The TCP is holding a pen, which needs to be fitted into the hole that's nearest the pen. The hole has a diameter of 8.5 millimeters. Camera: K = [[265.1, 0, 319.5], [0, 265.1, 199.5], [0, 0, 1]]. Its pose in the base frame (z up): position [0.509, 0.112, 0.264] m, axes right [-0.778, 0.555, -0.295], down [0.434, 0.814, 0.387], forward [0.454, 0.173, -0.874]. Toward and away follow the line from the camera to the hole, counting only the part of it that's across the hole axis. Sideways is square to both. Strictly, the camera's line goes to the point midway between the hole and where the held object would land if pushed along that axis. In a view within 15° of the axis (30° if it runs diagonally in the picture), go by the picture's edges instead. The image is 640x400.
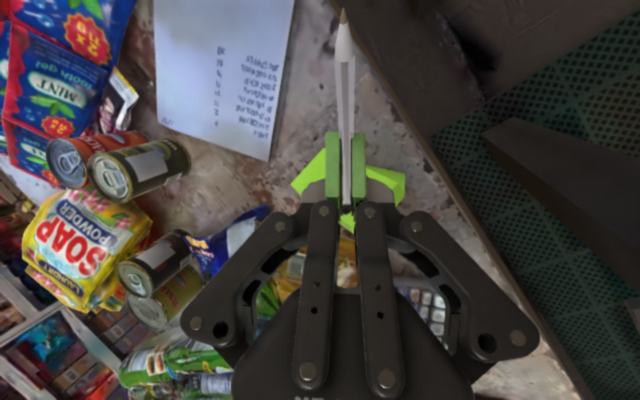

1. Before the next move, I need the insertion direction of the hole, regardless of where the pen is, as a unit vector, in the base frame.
[0.22, 0.79, -0.57]
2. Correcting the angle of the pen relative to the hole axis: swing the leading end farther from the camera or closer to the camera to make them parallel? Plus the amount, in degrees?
19° closer
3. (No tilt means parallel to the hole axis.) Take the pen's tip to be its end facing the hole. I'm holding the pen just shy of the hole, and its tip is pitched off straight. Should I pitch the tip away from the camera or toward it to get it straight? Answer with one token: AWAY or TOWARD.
TOWARD
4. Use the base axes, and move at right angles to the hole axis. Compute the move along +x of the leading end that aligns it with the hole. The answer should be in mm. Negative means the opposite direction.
+2.8
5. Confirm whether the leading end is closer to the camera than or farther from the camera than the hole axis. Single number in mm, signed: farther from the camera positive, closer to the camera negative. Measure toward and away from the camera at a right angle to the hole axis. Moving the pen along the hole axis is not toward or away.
+4.5
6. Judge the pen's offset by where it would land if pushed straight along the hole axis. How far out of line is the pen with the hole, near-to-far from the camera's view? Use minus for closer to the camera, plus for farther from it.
+4.5 mm
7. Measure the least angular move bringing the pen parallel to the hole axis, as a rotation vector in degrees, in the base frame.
[13, 8, 16]
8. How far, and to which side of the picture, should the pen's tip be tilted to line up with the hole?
12° to the right
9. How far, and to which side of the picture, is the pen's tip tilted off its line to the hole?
12° to the left
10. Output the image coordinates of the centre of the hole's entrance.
(346, 208)
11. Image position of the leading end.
(348, 200)
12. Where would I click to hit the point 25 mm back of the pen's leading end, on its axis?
(347, 186)
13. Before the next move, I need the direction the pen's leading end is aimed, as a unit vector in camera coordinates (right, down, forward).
[0.11, 0.40, 0.91]
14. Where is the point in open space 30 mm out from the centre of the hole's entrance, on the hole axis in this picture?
(330, 187)
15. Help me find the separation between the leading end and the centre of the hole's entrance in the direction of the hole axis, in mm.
1.3
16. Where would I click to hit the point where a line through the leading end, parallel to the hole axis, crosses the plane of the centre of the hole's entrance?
(348, 201)
